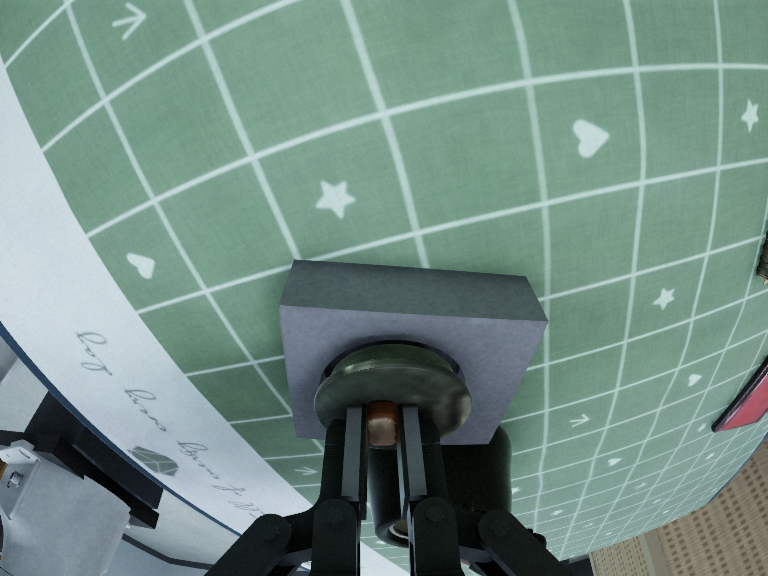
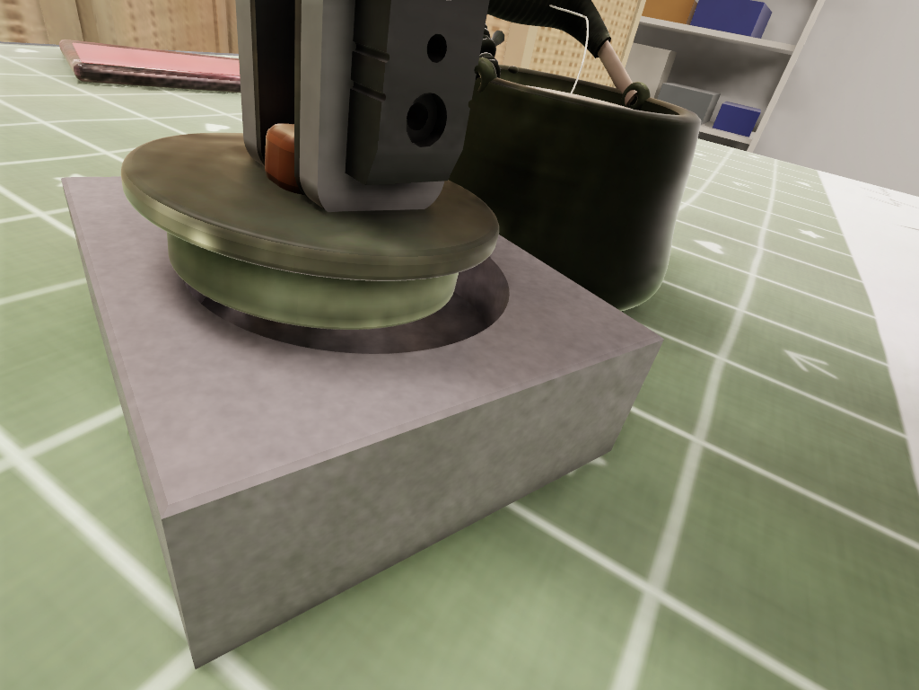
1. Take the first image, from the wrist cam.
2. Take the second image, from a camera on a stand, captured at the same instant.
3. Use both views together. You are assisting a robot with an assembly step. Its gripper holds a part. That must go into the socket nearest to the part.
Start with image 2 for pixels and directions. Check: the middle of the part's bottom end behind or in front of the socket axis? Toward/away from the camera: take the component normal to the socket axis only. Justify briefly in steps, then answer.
Image 2: leading end at (323, 260), socket at (357, 262)
Image 1: leading end at (392, 384), socket at (392, 392)
Let g be the gap along the axis, d the offset away from image 2's camera, and s the offset to the right in image 2
s ≈ -6.2 mm
In image 2 it looks -0.1 mm out along the axis: 0.9 g + 0.43 d + 0.01 s = -0.1
In image 1 it looks 0.1 mm across the axis (right is positive): 0.84 d - 0.55 s = 0.1
Solving: g = 1.8 mm, d = -3.9 mm
Answer: in front
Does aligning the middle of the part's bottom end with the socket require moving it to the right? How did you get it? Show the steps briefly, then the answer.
Leading end at (323, 260), socket at (357, 262)
Gap along the axis ≈ 1.8 mm
Pushed straight in, it lands at (322, 269)
Its miss has a component of 33.8 px to the left
Scale that way ≈ 5.45 px/mm
Offset = 33.8 / 5.45 = 6.2 mm
Answer: yes
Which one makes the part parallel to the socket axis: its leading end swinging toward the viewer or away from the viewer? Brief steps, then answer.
If it were straight, the part would be seen about 65° from end-on
It's seen about 66° from end-on
Its rear end leans 66 - 65 = 1° away from the viewer, so its leading end points toward the viewer
Answer: away
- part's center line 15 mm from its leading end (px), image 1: (393, 416)
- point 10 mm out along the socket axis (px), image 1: (393, 412)
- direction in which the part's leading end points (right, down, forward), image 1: [0.00, -0.64, 0.77]
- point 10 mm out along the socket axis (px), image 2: (360, 213)
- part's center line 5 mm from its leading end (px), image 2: (325, 234)
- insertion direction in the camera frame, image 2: [-0.18, 0.82, 0.54]
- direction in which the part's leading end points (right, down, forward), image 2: [-0.23, 0.84, 0.50]
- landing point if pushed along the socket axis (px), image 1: (392, 381)
